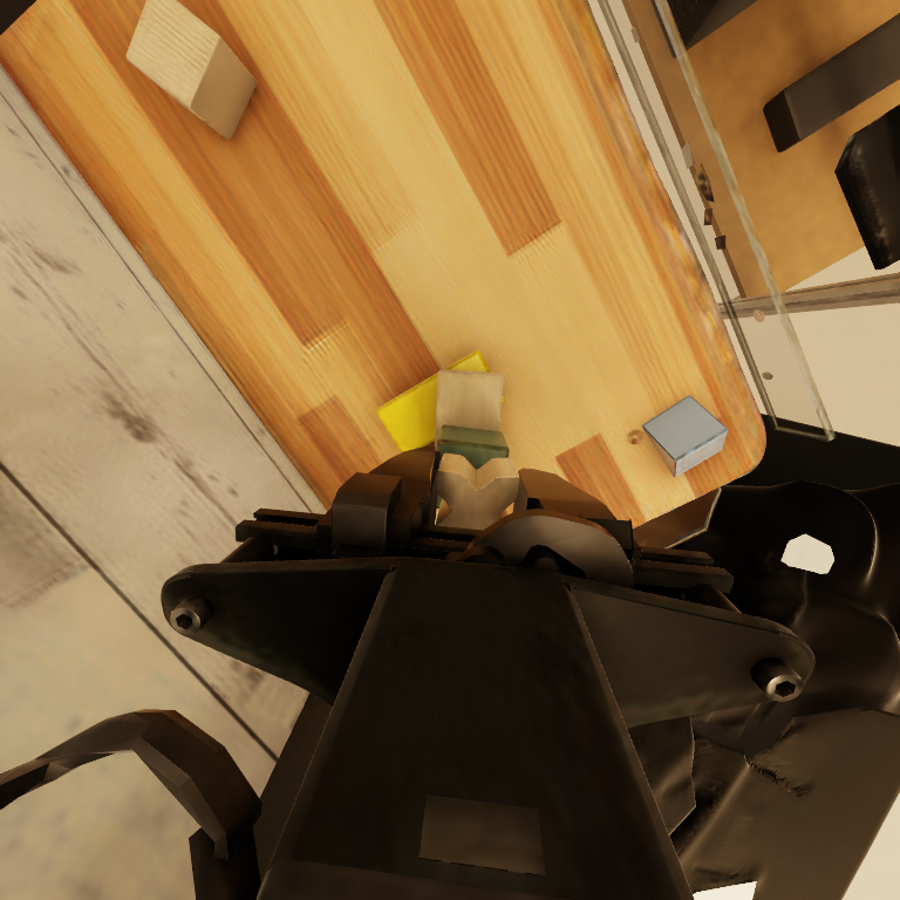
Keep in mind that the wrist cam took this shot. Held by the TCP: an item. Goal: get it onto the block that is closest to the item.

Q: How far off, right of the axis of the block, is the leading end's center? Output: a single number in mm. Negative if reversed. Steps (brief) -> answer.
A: Leading end at [474, 488], block at [468, 479]
Gap along the axis ≈ 15.3 mm
Pushed straight on, it lands at [474, 474]
Its miss has a component of 5.6 px right
Scale that way ≈ 2.51 px/mm
Offset = 5.6 / 2.51 = 2.2 mm
Answer: 2.2

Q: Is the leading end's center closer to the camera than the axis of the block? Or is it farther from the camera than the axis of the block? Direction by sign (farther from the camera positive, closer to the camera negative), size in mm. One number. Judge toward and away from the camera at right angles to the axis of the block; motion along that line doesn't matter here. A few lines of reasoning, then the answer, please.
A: Leading end at [474, 488], block at [468, 479]
Gap along the axis ≈ 15.3 mm
Pushed straight on, it lands at [474, 474]
Its miss has a component of 5.3 px closer to the camera
Scale that way ≈ 2.36 px/mm
Offset = 5.3 / 2.36 = 2.2 mm
Answer: -2.2

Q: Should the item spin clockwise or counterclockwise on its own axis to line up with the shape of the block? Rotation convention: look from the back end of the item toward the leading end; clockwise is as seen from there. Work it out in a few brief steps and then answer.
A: Across its leading end, its midline runs from [440, 485] to [508, 491]
Matched to the block, that would run from [440, 483] to [508, 492]
So it's rolled about 2° counterclockwise
Answer: Clockwise

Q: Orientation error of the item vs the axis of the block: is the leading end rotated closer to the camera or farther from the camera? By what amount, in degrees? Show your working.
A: If it were straight, the item would be seen about 21° from end-on
It's seen about 18° from end-on
Its back end leans 21 - 18 = 3° closer to the camera, so its leading end points farther from the camera
Answer: 3° farther
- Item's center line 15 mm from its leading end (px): [474, 502]
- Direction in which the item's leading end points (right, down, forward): [0.06, -0.21, 0.98]
